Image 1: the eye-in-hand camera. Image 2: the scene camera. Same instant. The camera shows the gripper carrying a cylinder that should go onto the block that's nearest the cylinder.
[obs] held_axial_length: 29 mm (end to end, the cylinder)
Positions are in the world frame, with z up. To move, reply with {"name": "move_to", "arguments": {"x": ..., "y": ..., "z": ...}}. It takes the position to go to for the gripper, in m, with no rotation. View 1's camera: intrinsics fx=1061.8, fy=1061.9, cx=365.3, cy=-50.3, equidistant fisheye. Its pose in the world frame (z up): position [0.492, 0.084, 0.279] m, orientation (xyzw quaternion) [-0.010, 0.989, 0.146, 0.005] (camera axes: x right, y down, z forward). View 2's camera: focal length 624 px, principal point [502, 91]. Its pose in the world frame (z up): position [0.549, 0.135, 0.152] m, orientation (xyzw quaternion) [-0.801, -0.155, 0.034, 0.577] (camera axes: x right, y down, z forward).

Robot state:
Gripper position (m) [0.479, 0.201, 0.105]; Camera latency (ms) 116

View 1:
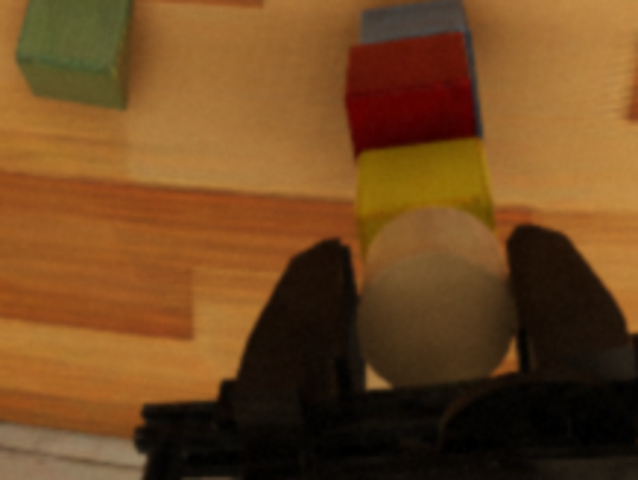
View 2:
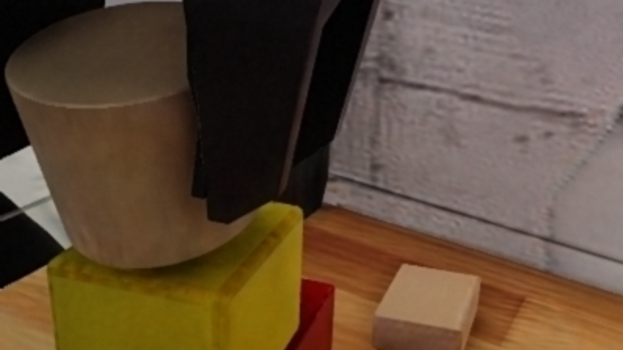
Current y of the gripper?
0.201
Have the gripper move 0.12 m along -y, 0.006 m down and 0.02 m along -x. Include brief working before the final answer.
Now at [0.479, 0.201, 0.105]
Move by [-0.020, -0.120, -0.006]
x: 0.479 - 0.020 = 0.459
y: 0.201 - 0.120 = 0.081
z: 0.105 - 0.006 = 0.099
Answer: {"name": "move_to", "arguments": {"x": 0.459, "y": 0.081, "z": 0.099}}
